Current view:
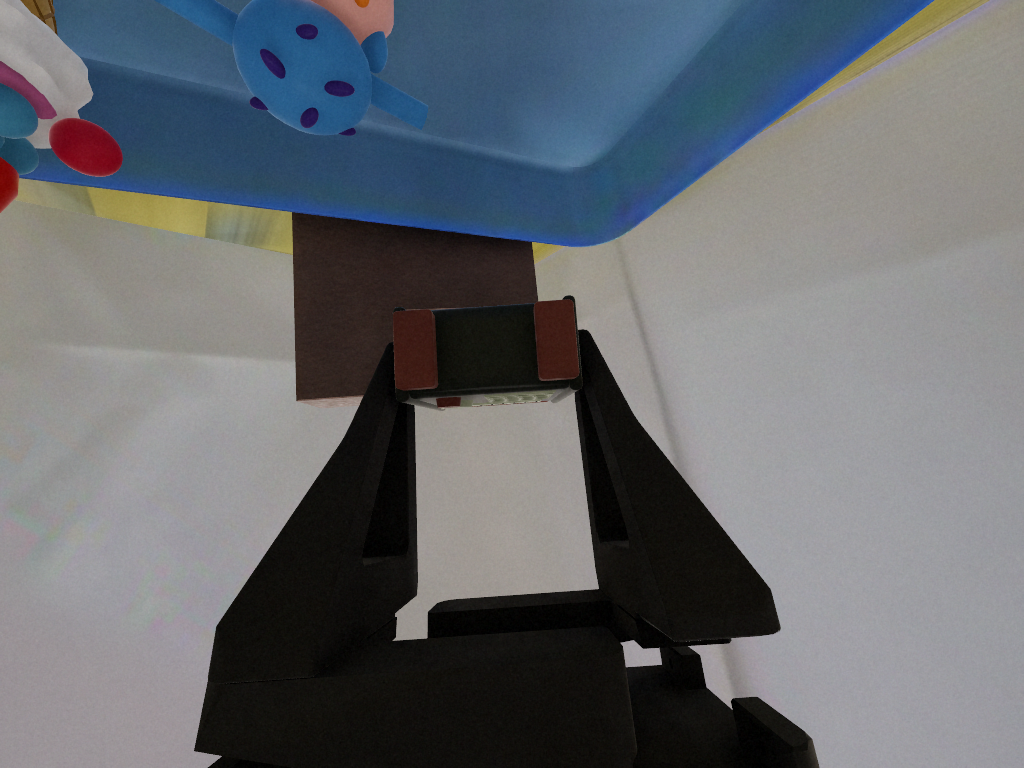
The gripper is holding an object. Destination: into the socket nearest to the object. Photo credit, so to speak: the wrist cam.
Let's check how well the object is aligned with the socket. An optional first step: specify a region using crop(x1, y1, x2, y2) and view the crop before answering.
crop(350, 200, 640, 490)
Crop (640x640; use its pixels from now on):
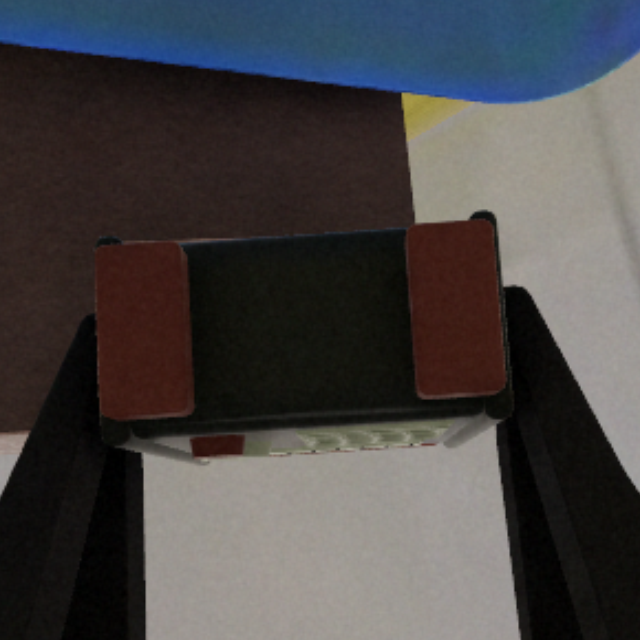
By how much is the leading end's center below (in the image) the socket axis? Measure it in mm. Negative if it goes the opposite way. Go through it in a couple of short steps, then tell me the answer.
Leading end at [324, 389], socket at [232, 303]
Gap along the axis ≈ 20.2 mm
Pushed straight in, it lands at [310, 405]
Its miss has a component of 98.9 px toward the bottom of the picture
Scale that way ≈ 4.68 px/mm
Offset = 98.9 / 4.68 = 21.1 mm
So: 21.1
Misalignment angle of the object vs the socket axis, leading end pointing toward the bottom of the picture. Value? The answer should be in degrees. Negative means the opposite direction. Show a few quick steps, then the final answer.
Leading end at [324, 389]
50 mm back along its center line: [305, 338]
If it were straight, that would be at [376, 325]
The difference has a component of 14.3 px toward the bottom of the picture
At about 7.55 px/mm, that's 14.3 / 7.55 = 1.9 mm
Its tail end leans asin(1.9 / 50) = 2° that way, so its leading end points toward the top of the picture
So: -2
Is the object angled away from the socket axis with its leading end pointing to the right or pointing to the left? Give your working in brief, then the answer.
Leading end at [324, 389]
50 mm back along its center line: [305, 338]
If it were straight, that would be at [376, 325]
The difference has a component of 69.7 px to the left
At about 7.64 px/mm, that's 69.7 / 7.64 = 9.1 mm
Its tail end leans asin(9.1 / 50) = 10° that way, so its leading end points to the right
So: right
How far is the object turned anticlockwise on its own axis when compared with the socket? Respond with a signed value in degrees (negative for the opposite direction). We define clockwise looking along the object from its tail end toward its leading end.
-1
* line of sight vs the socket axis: 15 degrees
